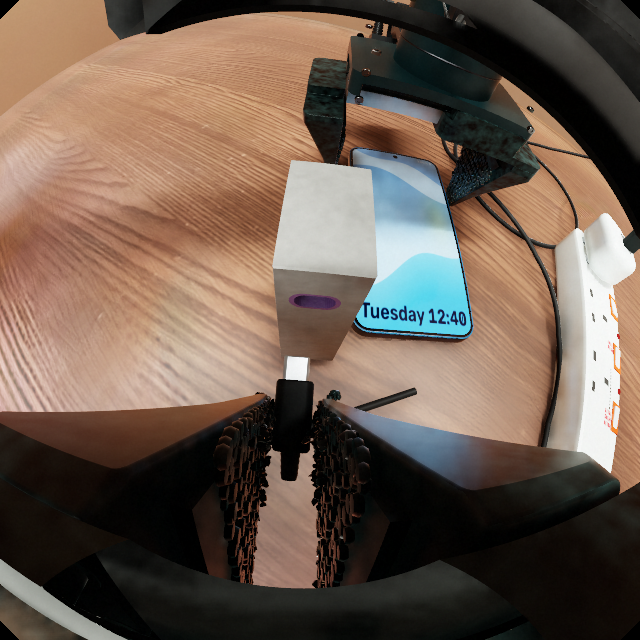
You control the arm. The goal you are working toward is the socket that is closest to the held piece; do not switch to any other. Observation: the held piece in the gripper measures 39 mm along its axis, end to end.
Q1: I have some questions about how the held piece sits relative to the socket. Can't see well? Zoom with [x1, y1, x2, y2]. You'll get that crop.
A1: [150, 250, 440, 540]
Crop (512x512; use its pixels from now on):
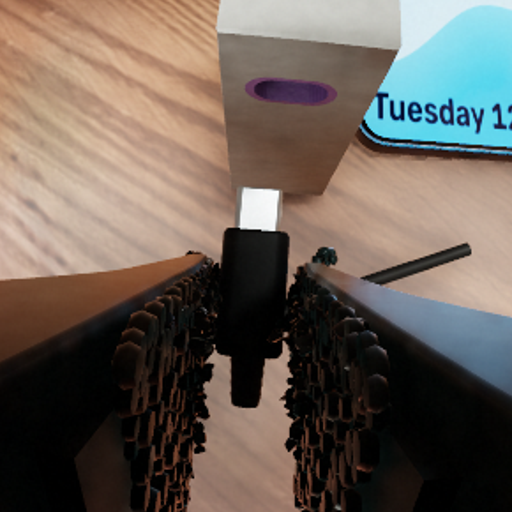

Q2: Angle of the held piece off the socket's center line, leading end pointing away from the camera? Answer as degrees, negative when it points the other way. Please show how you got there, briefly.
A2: If it were straight, the held piece would be seen about 75° from end-on
It's seen about 81° from end-on
Its tail end leans 81 - 75 = 6° farther from the camera, so its leading end points closer to the camera
So: -6

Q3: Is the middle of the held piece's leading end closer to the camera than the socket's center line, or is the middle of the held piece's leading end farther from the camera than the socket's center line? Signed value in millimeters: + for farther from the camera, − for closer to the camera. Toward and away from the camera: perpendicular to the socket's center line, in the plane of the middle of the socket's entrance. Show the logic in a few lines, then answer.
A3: Leading end at [260, 188], socket at [290, 92]
Gap along the axis ≈ 15.3 mm
Pushed straight in, it lands at [267, 110]
Its miss has a component of 19.6 px farther from the camera
Scale that way ≈ 2.27 px/mm
Offset = 19.6 / 2.27 = 8.6 mm
So: 8.6
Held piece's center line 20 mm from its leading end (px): [252, 300]
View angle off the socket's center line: 65°
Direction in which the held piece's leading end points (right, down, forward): [0.06, -0.96, 0.29]
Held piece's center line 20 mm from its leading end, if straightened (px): [251, 300]
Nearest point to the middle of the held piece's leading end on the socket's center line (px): [284, 176]
